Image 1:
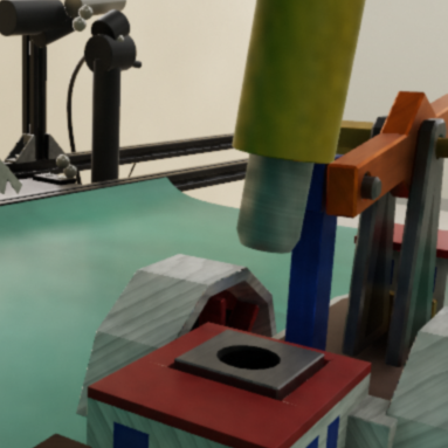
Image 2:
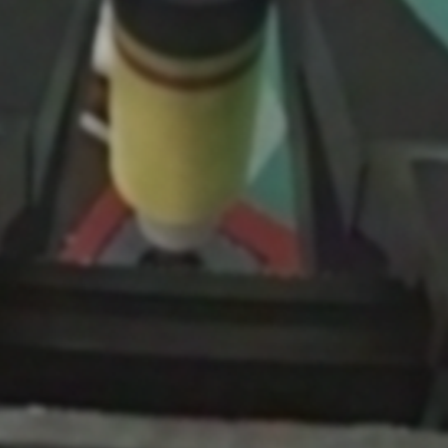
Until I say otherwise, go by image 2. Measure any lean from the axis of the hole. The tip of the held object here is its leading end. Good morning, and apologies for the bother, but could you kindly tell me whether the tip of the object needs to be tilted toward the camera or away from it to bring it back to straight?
Away
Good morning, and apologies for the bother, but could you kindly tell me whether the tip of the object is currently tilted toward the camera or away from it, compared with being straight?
Toward
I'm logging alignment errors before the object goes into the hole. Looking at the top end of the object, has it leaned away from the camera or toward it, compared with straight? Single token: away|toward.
away
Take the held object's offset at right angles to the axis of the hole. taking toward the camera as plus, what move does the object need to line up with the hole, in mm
+2.2 mm
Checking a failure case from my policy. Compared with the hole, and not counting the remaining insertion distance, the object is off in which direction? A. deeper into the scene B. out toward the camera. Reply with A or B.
A
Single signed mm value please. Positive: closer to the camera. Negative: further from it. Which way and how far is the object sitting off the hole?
-2.2
